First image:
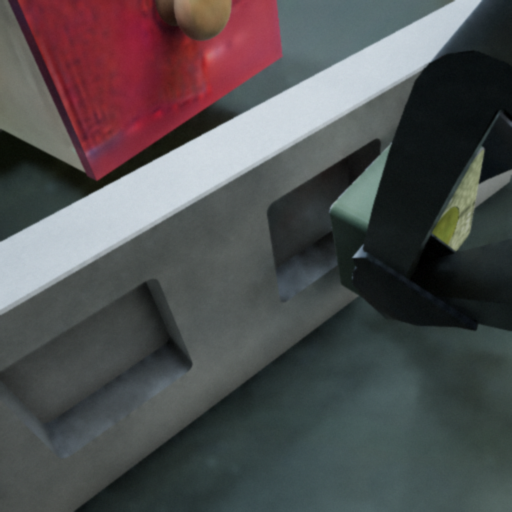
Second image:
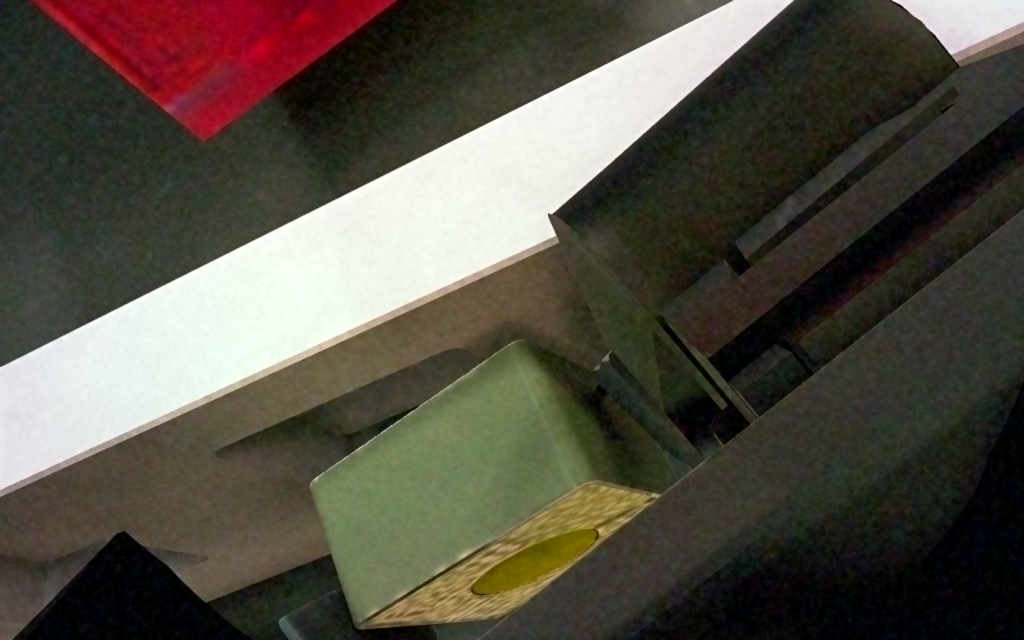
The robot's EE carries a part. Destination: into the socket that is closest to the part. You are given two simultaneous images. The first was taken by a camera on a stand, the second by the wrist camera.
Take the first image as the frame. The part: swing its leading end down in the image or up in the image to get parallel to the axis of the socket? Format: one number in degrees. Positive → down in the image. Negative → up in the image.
-6
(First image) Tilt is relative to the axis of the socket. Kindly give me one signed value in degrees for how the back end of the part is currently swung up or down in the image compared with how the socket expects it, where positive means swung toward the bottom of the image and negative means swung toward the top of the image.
-6°
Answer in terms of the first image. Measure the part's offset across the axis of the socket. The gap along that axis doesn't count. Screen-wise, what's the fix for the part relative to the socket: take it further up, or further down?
Take it further down on the screen.
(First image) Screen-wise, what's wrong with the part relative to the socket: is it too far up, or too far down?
It's too far up on the screen.
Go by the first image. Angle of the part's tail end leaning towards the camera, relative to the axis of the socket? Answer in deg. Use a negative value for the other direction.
-6
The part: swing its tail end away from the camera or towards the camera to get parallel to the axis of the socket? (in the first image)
towards
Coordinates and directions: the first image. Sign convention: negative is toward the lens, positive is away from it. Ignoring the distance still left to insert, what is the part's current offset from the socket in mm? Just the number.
7
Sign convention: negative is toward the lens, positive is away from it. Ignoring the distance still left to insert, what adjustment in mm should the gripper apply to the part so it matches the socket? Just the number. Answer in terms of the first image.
-7
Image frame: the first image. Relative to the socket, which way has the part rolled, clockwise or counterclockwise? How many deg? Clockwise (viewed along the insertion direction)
counterclockwise, 8 deg
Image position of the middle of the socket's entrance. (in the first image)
(328, 224)
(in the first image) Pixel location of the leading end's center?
(375, 207)
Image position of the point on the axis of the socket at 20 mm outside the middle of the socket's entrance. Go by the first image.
(381, 261)
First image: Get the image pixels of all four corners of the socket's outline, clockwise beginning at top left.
(265, 206), (381, 134), (375, 237), (280, 305)
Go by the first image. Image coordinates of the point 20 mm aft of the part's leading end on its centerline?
(438, 237)
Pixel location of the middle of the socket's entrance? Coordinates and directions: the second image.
(399, 434)
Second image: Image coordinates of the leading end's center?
(479, 433)
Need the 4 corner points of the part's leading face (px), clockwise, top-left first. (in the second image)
(301, 485), (520, 333), (631, 388), (450, 504)
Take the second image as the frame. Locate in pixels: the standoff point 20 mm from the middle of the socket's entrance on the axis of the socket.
(427, 560)
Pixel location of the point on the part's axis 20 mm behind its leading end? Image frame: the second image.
(534, 558)
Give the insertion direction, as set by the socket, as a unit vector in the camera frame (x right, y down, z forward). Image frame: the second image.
[-0.26, -0.86, 0.45]
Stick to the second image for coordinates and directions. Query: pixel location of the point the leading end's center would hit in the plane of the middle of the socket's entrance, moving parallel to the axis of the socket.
(471, 400)
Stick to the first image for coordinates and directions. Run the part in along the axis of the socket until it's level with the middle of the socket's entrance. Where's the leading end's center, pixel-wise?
(361, 198)
